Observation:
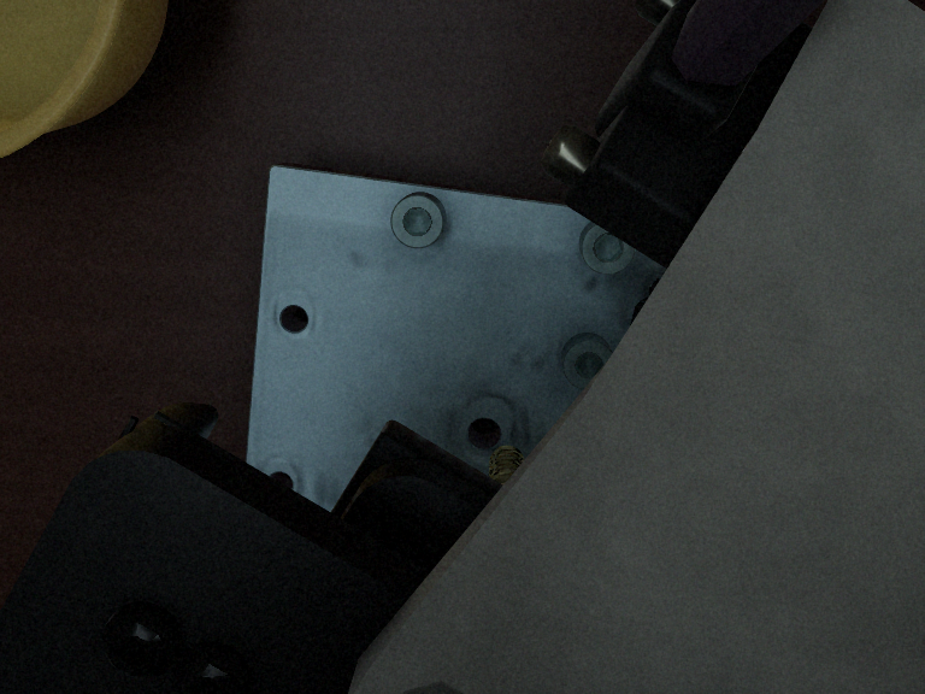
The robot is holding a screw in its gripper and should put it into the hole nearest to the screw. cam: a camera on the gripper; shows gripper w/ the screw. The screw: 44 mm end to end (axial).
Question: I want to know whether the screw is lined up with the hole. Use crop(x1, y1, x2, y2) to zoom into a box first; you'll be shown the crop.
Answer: crop(450, 360, 600, 510)
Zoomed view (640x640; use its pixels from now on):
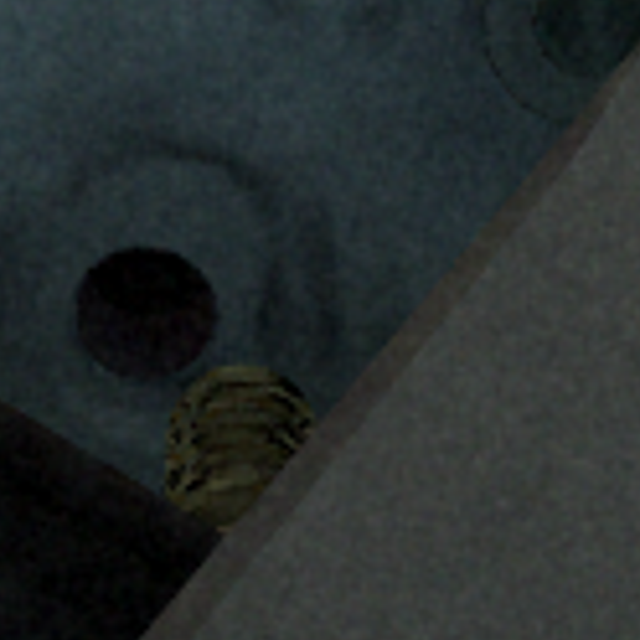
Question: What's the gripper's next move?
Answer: Move the screw 6.0 mm left and 4.4 mm away from the camera. Then slide it straight in.
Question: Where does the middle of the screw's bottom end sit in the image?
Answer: (248, 424)
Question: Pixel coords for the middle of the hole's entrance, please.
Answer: (144, 317)
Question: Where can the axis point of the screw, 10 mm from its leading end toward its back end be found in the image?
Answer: (246, 493)
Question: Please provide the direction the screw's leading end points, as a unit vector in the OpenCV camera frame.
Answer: [0.06, -0.23, 0.97]
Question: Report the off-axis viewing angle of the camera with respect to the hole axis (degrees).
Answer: 19°
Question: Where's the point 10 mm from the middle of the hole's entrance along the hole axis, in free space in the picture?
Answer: (139, 374)
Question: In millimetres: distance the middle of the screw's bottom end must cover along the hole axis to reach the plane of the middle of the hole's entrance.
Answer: 29.2 mm
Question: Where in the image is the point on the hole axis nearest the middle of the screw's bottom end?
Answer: (128, 498)
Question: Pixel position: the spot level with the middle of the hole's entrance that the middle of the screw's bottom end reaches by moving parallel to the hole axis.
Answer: (250, 250)
